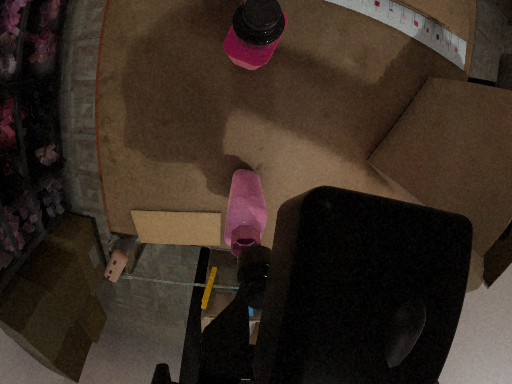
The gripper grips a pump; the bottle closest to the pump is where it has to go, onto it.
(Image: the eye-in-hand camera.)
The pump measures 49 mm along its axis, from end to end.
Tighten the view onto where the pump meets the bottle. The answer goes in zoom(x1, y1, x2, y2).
zoom(180, 200, 310, 330)
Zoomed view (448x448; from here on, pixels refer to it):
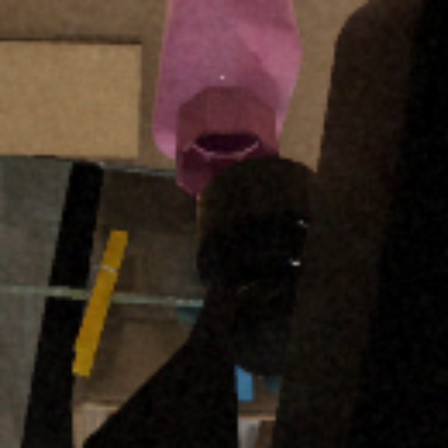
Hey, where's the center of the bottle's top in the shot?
(226, 169)
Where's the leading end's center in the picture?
(264, 211)
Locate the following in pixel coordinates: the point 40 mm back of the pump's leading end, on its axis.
(275, 320)
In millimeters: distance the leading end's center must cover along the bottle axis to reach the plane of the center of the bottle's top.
14 mm
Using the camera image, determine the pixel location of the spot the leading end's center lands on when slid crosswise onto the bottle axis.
(227, 204)
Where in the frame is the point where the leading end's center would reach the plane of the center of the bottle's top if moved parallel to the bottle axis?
(261, 176)
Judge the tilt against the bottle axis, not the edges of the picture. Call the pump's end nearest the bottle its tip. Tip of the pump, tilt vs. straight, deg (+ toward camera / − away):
-7°
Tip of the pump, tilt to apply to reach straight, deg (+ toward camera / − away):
7°
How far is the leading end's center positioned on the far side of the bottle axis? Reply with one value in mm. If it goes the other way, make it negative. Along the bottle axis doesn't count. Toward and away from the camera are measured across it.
3
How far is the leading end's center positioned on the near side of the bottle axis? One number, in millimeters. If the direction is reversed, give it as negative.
-3
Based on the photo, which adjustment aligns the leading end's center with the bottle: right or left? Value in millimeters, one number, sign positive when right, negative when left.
-9
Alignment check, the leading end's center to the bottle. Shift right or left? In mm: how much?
left, 9 mm
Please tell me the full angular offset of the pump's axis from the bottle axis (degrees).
7°
